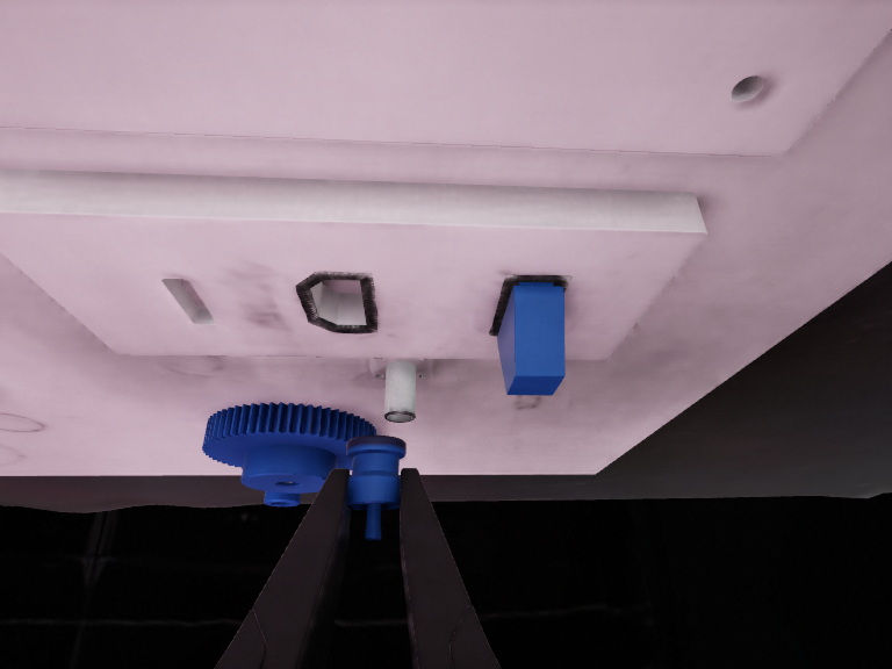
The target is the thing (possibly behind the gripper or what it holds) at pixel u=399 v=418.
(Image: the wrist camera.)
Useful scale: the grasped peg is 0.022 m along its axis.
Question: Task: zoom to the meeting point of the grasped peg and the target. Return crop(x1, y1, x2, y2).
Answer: crop(270, 340, 510, 580)
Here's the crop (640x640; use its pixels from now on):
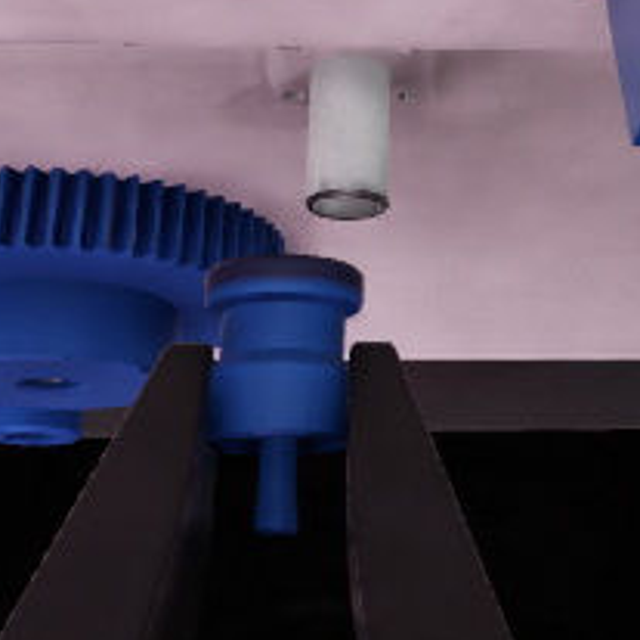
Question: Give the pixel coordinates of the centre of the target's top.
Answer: (347, 208)
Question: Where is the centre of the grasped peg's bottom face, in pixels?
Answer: (285, 272)
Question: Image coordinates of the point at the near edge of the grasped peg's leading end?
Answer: (284, 252)
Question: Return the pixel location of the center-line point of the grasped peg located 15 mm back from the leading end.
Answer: (278, 445)
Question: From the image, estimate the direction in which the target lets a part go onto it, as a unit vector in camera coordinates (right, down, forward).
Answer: [-0.02, -0.88, 0.47]
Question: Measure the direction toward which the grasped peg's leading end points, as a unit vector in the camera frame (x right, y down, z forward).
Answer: [-0.02, -0.90, 0.43]
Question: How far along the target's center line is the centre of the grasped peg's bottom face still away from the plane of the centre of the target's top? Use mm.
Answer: 9.2 mm
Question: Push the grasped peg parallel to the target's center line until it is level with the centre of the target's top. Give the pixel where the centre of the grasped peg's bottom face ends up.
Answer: (289, 177)
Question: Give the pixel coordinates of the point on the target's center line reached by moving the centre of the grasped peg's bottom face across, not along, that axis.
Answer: (344, 299)
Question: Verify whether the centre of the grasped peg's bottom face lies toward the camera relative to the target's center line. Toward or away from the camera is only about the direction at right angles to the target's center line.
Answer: yes
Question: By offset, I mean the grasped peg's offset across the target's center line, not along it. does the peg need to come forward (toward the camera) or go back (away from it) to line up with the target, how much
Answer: back, 8.7 mm
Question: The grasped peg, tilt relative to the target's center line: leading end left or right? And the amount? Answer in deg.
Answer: 0 degrees
